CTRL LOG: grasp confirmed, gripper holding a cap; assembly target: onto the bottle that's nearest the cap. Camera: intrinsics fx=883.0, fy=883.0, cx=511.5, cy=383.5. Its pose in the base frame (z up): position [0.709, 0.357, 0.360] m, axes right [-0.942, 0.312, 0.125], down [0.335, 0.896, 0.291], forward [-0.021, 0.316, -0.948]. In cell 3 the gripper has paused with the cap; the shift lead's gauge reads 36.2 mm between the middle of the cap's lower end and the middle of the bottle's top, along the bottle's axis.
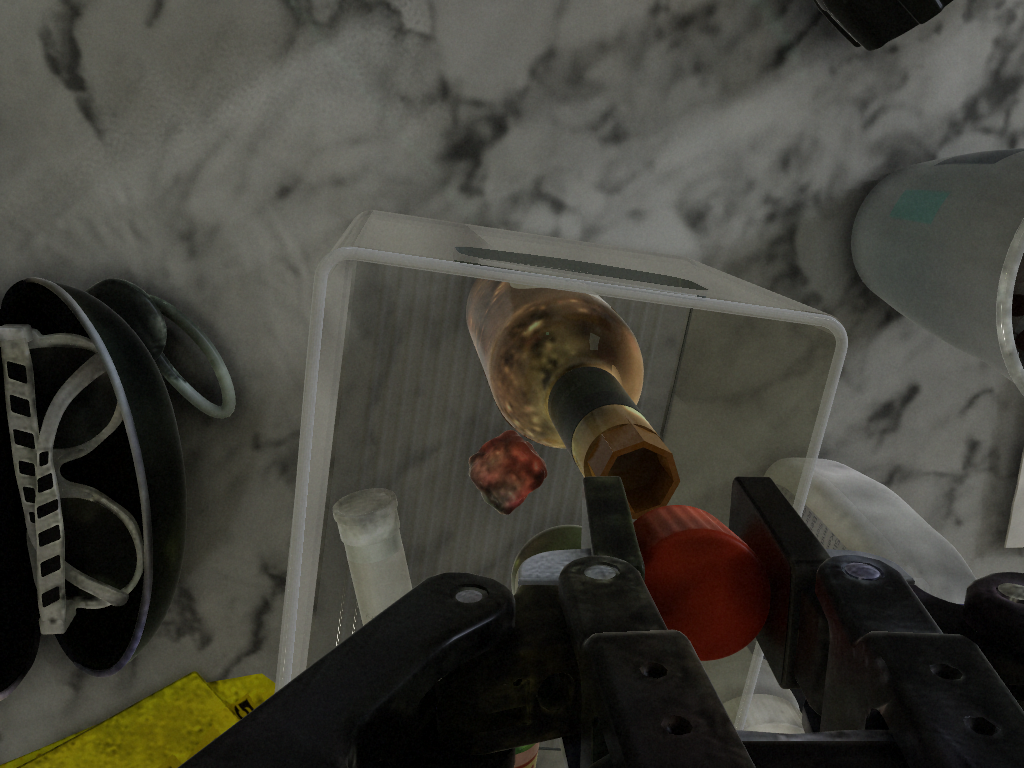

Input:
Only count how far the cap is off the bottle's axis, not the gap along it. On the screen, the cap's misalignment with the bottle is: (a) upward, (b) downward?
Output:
(b) downward
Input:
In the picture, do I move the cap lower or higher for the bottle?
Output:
Move it higher in the picture.
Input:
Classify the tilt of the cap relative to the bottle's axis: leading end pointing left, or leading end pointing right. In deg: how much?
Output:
right, 6°
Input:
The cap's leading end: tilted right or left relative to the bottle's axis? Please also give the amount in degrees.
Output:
right, 6°
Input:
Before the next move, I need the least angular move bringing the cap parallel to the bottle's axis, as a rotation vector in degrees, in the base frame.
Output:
[-11, -3, 0]
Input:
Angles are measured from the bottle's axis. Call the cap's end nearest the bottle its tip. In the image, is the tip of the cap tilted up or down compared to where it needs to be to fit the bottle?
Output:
down
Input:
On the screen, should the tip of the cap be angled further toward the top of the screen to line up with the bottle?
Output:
Yes
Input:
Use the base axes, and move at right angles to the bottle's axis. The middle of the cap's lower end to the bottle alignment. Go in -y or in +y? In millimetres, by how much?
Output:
0 mm
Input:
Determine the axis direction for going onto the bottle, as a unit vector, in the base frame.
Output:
[0.00, 0.00, -1.00]
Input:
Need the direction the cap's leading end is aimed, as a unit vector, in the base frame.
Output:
[-0.05, 0.19, -0.98]
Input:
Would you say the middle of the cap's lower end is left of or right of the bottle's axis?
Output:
left
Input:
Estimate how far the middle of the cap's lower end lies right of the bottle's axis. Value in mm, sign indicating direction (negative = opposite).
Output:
-2
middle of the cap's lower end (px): (677, 564)
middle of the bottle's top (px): (639, 480)
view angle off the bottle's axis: 28°
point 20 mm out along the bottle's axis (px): (665, 520)
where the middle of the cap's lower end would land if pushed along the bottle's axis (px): (628, 485)
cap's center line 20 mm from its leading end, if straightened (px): (714, 623)
